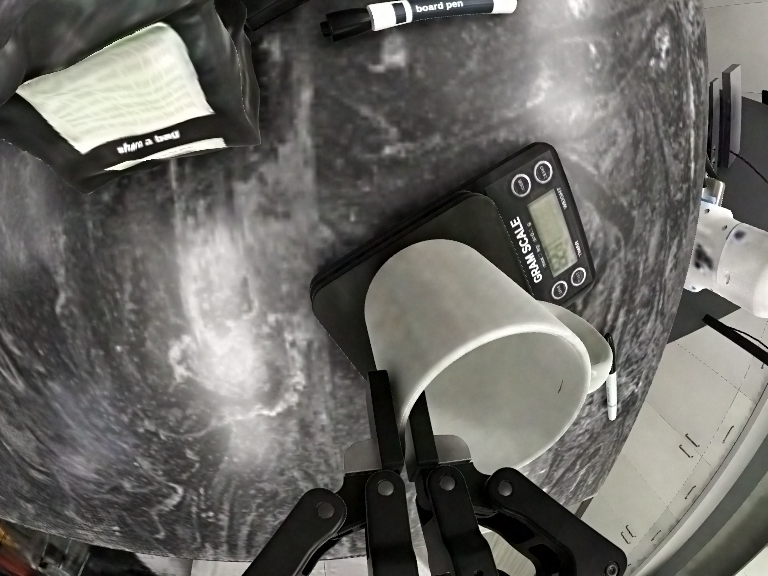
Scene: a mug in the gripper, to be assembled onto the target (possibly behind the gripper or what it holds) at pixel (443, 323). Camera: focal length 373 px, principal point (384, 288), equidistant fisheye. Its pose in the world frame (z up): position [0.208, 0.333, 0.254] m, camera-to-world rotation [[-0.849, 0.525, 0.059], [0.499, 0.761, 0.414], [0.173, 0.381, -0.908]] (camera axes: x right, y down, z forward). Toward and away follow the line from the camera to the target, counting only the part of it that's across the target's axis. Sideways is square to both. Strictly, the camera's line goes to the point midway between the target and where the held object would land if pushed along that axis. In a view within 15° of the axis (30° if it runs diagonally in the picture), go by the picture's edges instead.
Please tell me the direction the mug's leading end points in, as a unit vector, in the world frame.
[-0.02, -0.02, -1.00]
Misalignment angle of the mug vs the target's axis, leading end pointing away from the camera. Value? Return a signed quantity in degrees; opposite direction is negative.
-1
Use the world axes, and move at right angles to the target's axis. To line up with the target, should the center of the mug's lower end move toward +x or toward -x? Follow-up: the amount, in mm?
0.2 mm -x
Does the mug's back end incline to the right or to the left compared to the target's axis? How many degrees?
1° left
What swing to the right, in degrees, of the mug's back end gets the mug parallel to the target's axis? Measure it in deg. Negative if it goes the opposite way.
1
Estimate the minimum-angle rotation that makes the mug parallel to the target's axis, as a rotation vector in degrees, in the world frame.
[1, -1, 0]
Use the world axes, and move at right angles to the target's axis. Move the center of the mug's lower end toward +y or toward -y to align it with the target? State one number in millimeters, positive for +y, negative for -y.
23.9
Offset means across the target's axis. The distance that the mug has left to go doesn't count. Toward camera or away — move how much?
23.9 mm away from the camera.
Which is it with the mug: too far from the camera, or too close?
Too close to the camera, 23.9 mm.
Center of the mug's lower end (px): (432, 304)
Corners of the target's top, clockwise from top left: (300, 300), (487, 185), (550, 338), (404, 427)
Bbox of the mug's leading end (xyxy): [364, 238, 494, 360]
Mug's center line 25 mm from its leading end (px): (445, 325)
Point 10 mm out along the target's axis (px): (448, 330)
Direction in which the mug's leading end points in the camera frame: [-0.17, -0.41, 0.90]
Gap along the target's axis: 13.4 mm
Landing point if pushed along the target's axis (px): (426, 295)
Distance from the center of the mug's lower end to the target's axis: 23.9 mm
